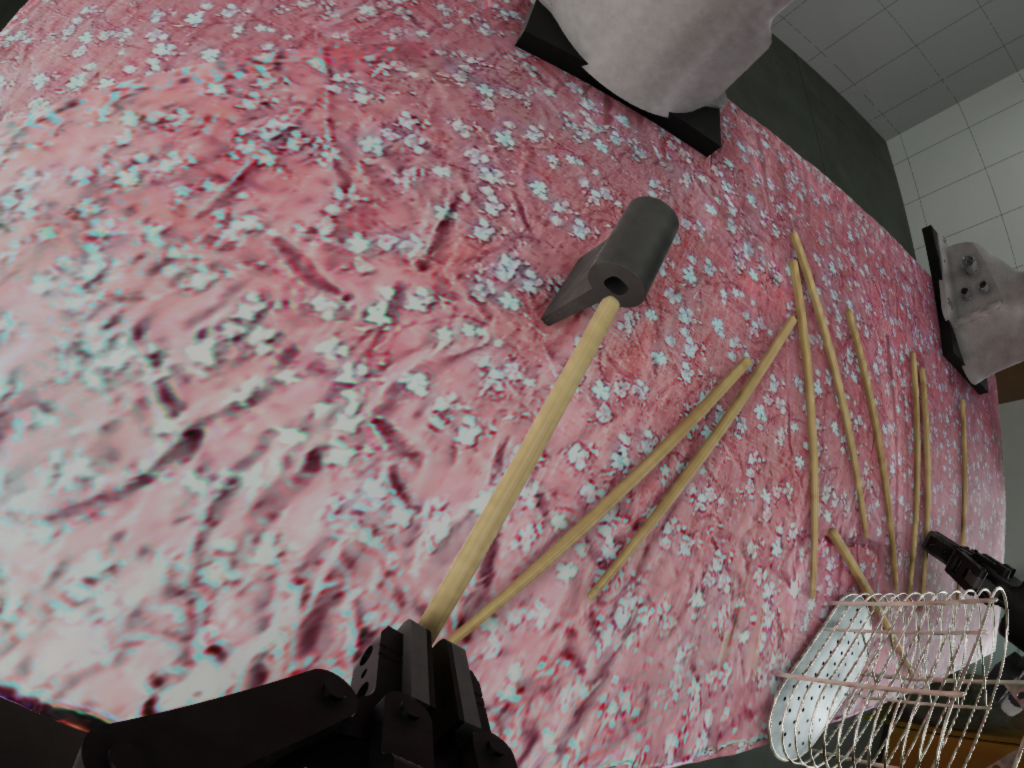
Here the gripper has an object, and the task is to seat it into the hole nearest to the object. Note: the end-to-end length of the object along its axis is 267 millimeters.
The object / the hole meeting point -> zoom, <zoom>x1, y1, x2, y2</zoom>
<zoom>510, 200, 680, 370</zoom>
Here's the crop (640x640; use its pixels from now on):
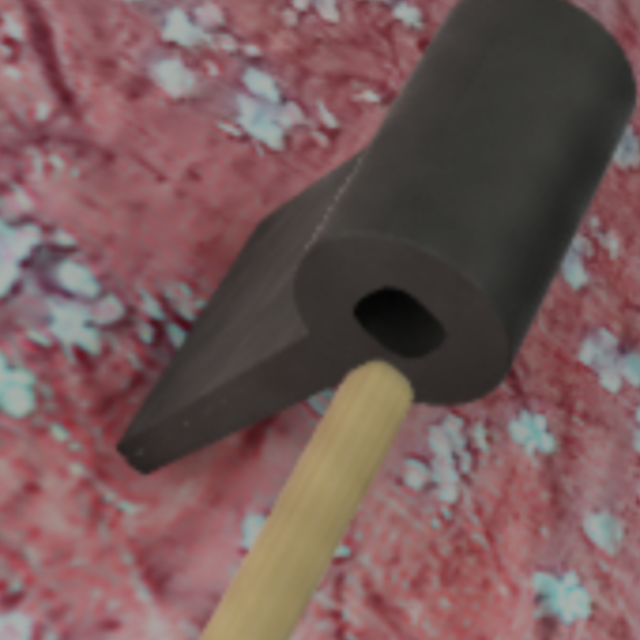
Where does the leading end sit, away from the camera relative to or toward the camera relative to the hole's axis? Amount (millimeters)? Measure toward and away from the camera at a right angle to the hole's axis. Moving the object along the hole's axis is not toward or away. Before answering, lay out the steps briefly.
Leading end at [386, 375], hole at [399, 323]
Gap along the axis ≈ 17.8 mm
Pushed straight in, it lands at [448, 261]
Its miss has a component of 77.9 px toward the camera
Scale that way ≈ 5.69 px/mm
Offset = 77.9 / 5.69 = 13.7 mm
=> toward, 13.7 mm
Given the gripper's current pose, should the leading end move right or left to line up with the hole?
left
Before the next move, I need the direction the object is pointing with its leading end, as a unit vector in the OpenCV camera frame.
[0.47, -0.78, 0.41]
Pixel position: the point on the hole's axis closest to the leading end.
[338, 435]
